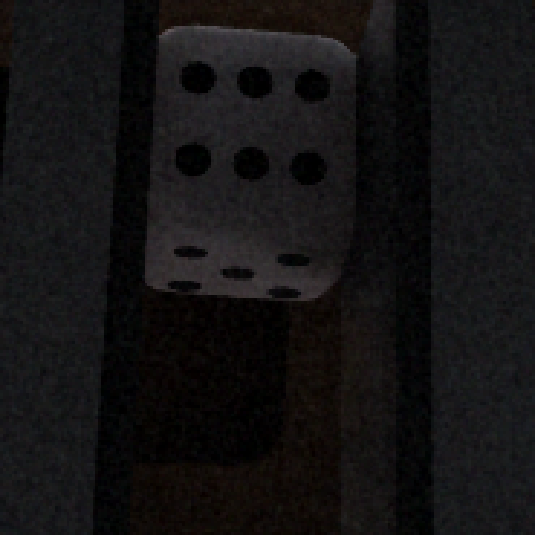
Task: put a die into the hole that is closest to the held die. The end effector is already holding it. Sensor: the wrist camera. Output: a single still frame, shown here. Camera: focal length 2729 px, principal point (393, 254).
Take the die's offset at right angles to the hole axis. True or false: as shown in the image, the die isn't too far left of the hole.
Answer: True
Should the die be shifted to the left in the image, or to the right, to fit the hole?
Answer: It should be shifted to the left.
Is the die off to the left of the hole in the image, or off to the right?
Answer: It's off to the right.
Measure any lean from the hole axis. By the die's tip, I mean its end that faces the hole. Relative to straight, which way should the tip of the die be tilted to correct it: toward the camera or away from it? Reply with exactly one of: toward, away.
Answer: toward
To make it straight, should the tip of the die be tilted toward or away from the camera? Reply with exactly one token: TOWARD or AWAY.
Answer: TOWARD
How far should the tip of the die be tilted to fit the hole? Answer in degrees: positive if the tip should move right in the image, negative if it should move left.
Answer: +9°
